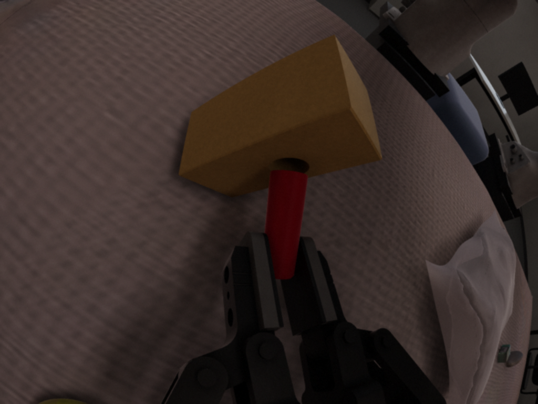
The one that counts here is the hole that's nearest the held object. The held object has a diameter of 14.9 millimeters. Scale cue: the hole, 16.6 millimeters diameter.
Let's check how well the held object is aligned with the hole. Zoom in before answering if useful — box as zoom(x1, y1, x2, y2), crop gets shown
zoom(200, 140, 390, 330)
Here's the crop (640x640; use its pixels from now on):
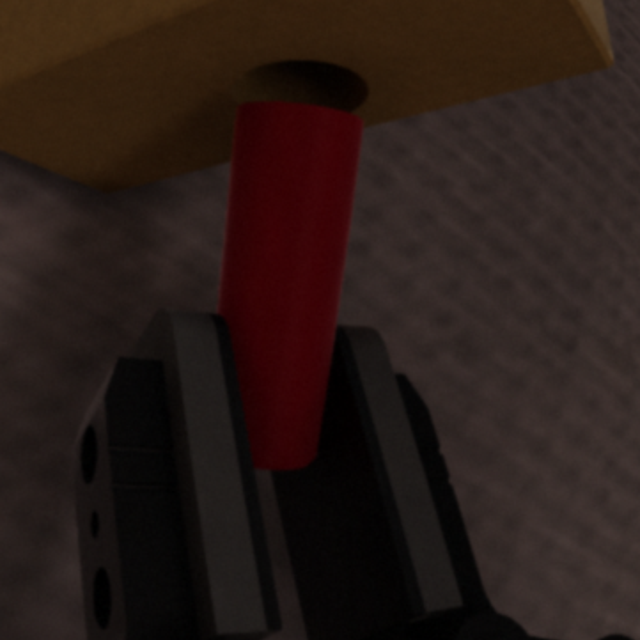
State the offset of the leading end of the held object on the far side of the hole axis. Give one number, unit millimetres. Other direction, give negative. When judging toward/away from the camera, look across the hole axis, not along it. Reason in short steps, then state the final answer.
Leading end at [300, 115], hole at [300, 93]
Gap along the axis ≈ 4.0 mm
Pushed straight in, it lands at [299, 84]
Its miss has a component of 8.7 px to the near side
Scale that way ≈ 3.77 px/mm
Offset = 8.7 / 3.77 = 2.3 mm
Answer: -2.3
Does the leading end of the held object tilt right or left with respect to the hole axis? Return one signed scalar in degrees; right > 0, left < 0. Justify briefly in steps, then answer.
Leading end at [300, 115]
30 mm back along its center line: [270, 371]
If it were straight, that would be at [298, 372]
The difference has a component of 30.1 px left
At about 9.0 px/mm, that's 30.1 / 9.0 = 3.3 mm
Its tail end leans asin(3.3 / 30) = 6° that way, so its leading end points right
Answer: 6
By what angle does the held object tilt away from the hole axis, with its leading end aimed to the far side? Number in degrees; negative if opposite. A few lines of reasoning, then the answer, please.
If it were straight, the held object would be seen about 65° from end-on
It's seen about 80° from end-on
Its tail end leans 80 - 65 = 15° to the far side, so its leading end points to the near side
Answer: -15
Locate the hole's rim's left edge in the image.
[231, 93]
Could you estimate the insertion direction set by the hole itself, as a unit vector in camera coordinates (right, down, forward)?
[0.03, -0.95, 0.32]
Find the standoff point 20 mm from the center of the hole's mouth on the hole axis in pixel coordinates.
[300, 252]
